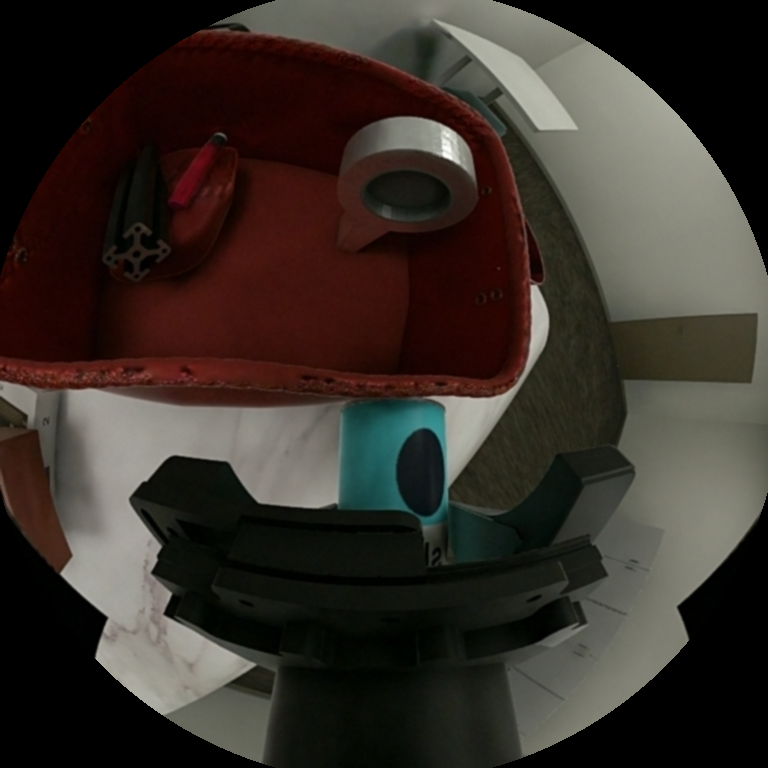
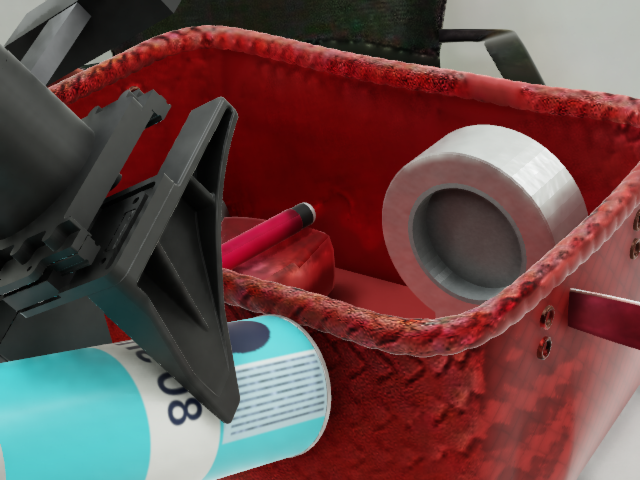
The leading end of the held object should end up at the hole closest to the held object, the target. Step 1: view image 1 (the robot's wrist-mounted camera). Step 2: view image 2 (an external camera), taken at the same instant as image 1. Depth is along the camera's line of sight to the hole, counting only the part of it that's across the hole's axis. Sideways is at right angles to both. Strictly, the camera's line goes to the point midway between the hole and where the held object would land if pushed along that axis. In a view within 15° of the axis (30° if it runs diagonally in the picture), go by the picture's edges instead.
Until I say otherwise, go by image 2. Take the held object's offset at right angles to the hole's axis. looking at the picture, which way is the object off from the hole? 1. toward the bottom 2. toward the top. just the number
2

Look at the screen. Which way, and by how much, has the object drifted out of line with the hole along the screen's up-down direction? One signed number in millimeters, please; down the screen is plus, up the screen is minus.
-8.1 mm

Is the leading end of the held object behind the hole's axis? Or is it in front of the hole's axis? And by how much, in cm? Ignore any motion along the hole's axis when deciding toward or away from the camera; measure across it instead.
Behind, 0.12 cm

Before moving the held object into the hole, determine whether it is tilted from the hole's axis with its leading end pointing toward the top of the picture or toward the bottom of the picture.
Down

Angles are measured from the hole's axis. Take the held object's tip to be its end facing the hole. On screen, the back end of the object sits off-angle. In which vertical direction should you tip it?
Down

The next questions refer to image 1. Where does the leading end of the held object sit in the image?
(393, 411)

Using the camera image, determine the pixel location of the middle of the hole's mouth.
(407, 198)

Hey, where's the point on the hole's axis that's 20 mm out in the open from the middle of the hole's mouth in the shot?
(406, 219)

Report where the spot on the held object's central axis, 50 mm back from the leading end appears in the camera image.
(393, 495)

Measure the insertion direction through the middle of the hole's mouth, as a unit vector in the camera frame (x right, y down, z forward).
[0.05, -1.00, 0.00]

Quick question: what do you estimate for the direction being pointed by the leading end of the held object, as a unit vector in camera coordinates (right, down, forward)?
[0.01, -0.94, 0.35]

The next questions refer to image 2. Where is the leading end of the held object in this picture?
(277, 385)

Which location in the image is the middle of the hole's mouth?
(465, 245)

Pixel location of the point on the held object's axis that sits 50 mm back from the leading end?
(192, 406)

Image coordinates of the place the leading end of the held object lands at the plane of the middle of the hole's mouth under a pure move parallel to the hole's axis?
(454, 234)

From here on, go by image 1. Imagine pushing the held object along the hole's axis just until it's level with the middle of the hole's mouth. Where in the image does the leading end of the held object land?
(402, 192)
